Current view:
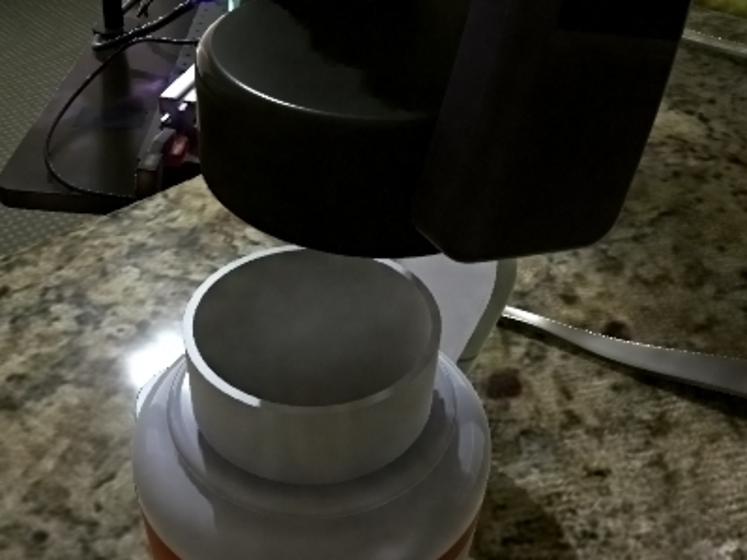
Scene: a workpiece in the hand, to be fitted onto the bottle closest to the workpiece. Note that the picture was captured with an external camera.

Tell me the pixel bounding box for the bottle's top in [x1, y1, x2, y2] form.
[182, 243, 439, 415]
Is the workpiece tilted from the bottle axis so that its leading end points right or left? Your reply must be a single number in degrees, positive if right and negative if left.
-1
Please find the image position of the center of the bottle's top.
(311, 319)
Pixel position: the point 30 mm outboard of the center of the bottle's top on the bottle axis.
(310, 109)
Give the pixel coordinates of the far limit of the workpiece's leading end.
(371, 79)
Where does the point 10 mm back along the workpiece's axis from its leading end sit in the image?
(380, 74)
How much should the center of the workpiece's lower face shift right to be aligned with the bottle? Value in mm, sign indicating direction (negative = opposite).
-7.2
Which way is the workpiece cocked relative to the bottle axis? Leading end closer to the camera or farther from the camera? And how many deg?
1 deg closer
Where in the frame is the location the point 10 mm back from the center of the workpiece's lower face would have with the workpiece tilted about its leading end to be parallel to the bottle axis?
(378, 75)
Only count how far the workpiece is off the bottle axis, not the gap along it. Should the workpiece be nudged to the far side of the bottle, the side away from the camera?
No
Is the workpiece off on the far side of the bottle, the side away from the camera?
Yes
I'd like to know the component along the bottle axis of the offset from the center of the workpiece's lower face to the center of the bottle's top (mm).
21.8
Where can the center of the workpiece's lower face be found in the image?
(376, 154)
